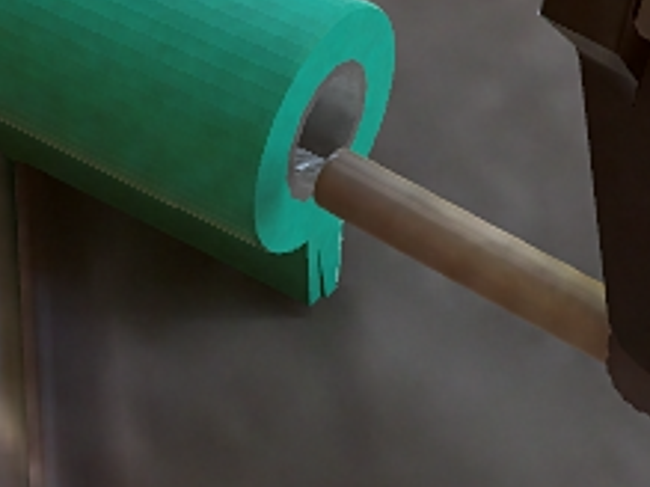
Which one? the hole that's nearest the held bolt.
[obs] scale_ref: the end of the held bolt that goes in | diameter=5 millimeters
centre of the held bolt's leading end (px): (328, 174)
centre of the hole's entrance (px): (327, 130)
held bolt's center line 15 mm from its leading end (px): (501, 268)
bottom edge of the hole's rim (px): (302, 188)
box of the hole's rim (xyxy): [294, 73, 360, 187]
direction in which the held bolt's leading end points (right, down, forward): [-0.81, -0.39, 0.45]
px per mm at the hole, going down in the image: 12.6
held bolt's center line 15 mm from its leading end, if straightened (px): (505, 256)
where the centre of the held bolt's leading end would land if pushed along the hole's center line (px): (286, 155)
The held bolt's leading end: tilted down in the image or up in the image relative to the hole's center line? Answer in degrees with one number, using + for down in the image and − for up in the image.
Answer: -3.5
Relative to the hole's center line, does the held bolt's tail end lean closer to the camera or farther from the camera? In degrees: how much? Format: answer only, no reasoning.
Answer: 1.2° farther
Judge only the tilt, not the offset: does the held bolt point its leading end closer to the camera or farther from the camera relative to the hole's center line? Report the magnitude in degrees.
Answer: 1.2° closer
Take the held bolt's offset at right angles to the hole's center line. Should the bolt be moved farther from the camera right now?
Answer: Yes
